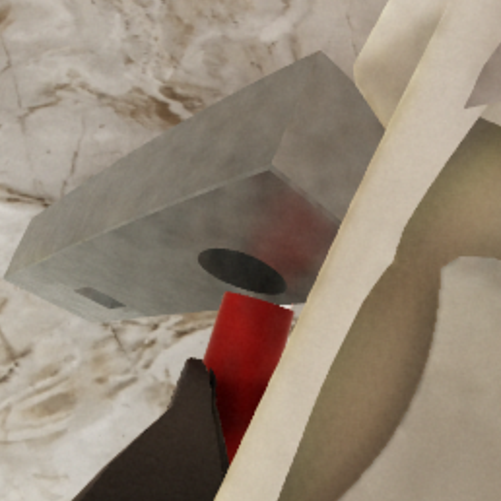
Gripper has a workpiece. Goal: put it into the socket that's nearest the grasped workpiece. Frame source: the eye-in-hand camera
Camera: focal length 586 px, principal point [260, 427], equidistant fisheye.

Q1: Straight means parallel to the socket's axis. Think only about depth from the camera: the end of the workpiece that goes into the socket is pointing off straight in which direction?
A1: Toward the camera
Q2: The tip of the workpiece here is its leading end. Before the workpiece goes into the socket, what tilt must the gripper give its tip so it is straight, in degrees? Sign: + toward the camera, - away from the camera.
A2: -15°
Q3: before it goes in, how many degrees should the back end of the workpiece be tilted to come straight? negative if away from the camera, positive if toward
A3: +15°
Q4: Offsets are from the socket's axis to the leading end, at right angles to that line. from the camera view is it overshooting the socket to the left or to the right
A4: to the right
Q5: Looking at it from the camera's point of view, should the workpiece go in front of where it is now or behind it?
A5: behind
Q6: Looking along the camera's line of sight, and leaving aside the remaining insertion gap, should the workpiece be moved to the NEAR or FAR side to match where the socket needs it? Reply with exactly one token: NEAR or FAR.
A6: FAR
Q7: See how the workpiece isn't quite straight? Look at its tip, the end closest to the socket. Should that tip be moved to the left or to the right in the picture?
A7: Right
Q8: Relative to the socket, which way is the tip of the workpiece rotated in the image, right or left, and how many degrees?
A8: Left, 4 degrees
